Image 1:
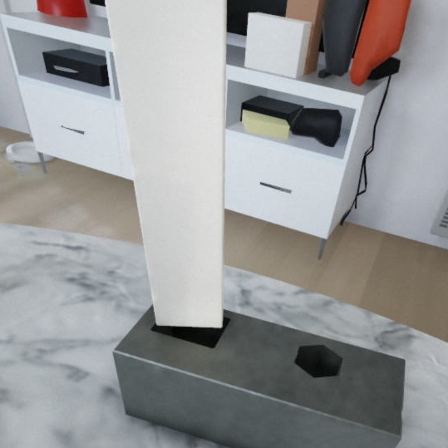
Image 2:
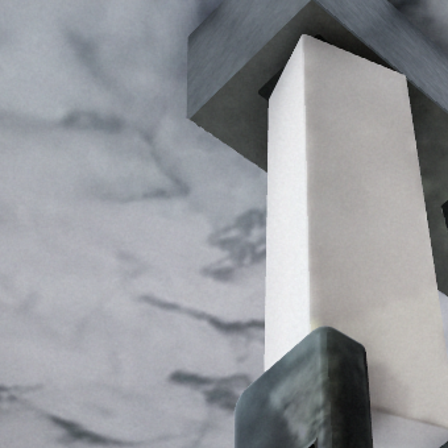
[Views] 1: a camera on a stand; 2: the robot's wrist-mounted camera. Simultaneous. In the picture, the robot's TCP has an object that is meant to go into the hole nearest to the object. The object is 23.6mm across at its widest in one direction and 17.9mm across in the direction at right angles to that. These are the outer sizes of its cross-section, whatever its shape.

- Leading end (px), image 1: [191, 312]
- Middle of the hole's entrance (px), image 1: [191, 324]
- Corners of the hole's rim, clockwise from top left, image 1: [171, 302], [231, 318], [213, 348], [149, 330]
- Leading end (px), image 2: [337, 87]
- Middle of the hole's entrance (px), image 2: [329, 97]
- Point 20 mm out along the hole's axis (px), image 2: [338, 152]
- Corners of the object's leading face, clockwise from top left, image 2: [302, 31], [407, 74], [369, 139], [267, 100]
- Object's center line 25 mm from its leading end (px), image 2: [342, 159]
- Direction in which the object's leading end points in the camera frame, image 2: [-0.12, -0.68, 0.72]
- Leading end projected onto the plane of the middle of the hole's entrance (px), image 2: [336, 81]
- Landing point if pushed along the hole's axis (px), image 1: [191, 317]

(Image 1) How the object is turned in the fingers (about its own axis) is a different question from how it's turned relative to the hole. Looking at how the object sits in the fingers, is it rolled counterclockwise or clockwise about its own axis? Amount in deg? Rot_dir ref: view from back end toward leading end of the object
Counterclockwise, 16°

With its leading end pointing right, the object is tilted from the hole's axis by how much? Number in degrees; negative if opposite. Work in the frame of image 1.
3

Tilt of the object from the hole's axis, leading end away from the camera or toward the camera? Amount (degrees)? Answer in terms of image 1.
Away, 2°

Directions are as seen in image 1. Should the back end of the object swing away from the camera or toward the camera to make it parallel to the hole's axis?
Away

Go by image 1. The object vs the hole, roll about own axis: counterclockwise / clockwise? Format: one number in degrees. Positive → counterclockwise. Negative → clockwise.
19

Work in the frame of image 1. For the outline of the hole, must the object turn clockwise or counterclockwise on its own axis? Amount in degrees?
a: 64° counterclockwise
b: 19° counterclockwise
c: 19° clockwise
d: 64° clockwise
c

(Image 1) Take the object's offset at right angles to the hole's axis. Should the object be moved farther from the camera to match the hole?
No

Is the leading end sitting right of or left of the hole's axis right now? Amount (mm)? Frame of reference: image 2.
Right, 1.8 mm
